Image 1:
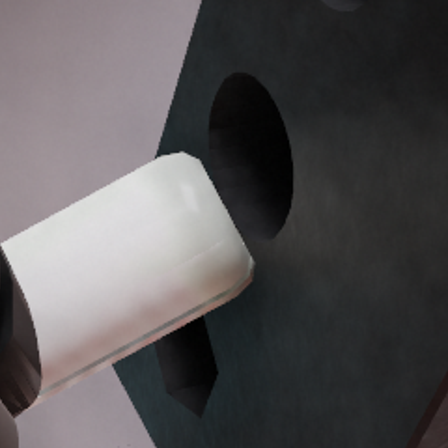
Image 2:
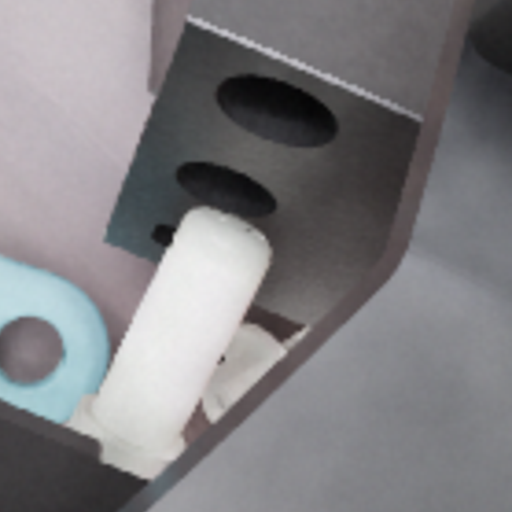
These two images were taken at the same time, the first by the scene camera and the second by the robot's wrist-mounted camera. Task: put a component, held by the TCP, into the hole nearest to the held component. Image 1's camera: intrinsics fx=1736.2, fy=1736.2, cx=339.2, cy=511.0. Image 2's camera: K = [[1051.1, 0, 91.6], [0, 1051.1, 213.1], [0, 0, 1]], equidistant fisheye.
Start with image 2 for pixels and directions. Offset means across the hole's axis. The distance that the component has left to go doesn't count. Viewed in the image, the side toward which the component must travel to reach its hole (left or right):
Left

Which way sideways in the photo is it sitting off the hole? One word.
right

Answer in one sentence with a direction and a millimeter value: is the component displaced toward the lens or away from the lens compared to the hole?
It is displaced 3 mm away from the lens.

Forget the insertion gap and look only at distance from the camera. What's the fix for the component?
Move it toward the camera.

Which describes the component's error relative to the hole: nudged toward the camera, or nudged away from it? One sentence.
It's nudged away from the camera.

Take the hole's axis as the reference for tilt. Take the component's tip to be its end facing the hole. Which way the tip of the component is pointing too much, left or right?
It points too much to the right.

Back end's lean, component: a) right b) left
b

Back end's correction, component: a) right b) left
a

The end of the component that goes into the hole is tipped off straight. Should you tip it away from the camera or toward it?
away

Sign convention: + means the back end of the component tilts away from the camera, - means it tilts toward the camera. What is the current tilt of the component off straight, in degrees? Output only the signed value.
+33

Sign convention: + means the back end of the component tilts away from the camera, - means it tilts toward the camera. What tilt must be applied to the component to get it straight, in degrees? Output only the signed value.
-33
